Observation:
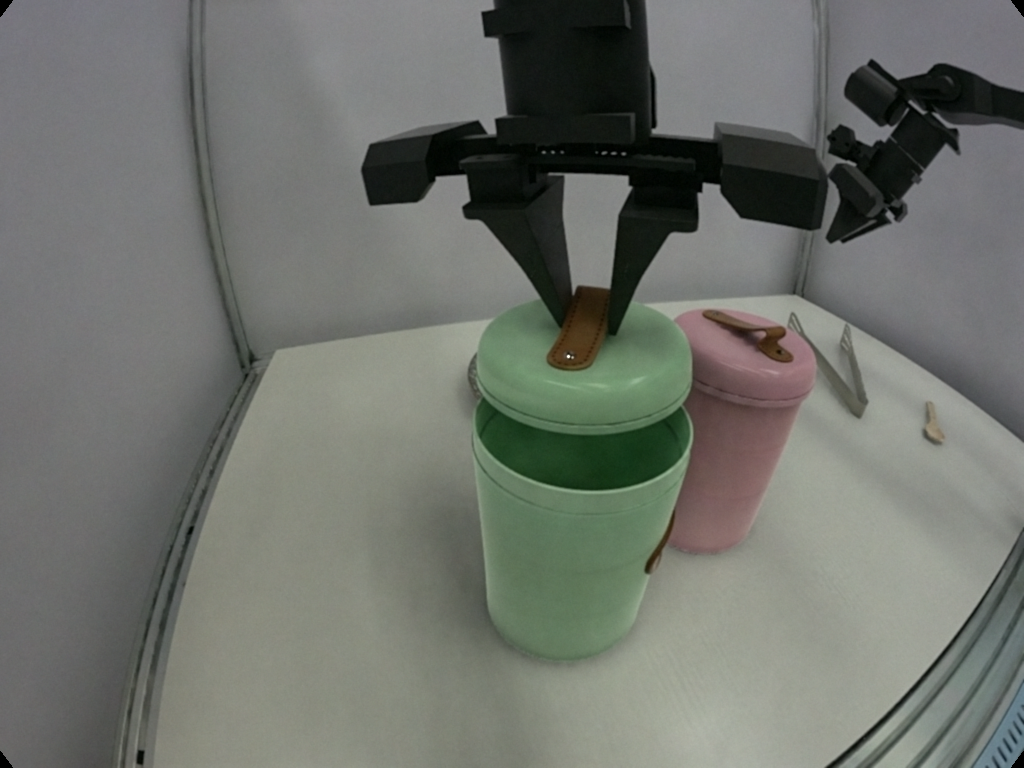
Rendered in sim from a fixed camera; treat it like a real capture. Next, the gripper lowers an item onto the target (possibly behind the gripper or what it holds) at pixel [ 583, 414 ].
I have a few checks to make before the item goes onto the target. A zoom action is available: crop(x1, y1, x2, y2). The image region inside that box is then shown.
crop(300, 200, 760, 660)
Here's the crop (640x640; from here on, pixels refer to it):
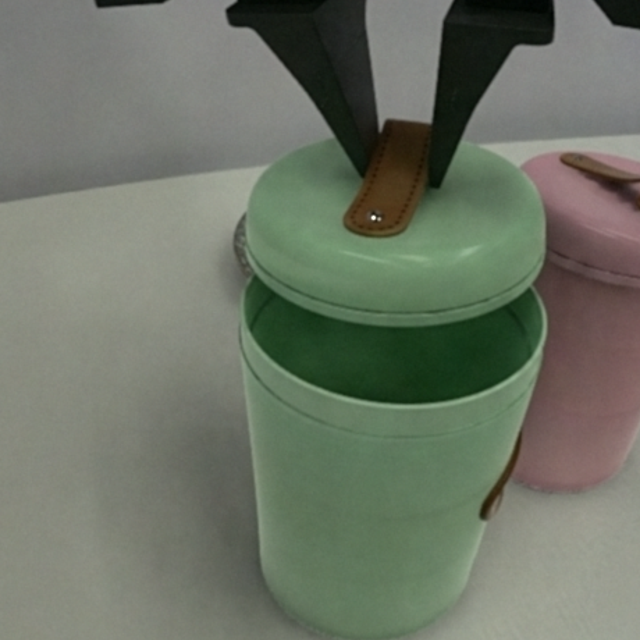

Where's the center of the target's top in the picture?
[394, 297]

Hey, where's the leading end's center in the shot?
[395, 232]

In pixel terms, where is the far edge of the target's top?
[400, 225]

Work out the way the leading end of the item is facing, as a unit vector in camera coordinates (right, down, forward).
[0.06, 0.84, 0.54]

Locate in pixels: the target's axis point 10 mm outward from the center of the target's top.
[397, 272]

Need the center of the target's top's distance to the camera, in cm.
20.3 cm

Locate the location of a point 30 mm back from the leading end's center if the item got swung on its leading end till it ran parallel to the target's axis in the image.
[400, 157]

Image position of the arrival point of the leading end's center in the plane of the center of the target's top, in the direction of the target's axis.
[394, 248]

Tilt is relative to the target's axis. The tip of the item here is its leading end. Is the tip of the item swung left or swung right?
It's swung right.

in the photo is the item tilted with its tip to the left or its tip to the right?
right

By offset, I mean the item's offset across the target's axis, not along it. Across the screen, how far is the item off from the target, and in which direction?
1.7 mm to the left

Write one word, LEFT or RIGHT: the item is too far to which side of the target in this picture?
LEFT

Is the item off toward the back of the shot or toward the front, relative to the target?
Toward the back

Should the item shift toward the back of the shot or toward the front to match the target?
Toward the front

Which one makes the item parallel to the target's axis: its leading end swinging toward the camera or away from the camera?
Toward

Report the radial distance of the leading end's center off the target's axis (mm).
33.3 mm
